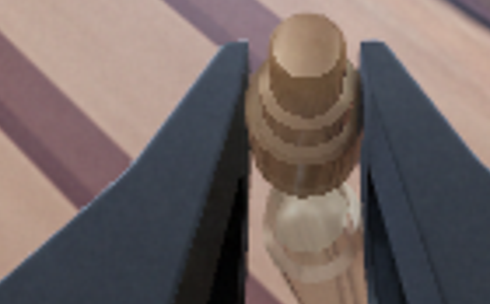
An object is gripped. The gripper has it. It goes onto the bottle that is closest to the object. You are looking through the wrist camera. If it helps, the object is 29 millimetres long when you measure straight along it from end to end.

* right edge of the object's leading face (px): (362, 139)
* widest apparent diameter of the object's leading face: 114 px
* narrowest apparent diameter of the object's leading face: 110 px
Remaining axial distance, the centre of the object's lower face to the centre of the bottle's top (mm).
Can't tell exactly from nearly end-on: roughly 0 to 12 mm. A side view would settle it.
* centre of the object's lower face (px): (306, 138)
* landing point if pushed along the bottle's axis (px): (310, 151)
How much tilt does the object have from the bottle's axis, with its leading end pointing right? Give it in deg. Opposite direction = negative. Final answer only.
-5
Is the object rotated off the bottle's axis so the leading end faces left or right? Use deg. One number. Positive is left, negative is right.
5
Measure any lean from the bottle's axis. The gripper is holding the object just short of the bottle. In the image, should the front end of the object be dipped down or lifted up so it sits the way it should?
up
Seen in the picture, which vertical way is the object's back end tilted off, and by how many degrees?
Up, 2°
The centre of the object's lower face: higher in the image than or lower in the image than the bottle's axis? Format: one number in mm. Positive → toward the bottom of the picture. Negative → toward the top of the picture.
-6.7
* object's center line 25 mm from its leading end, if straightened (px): (285, 67)
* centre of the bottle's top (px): (307, 206)
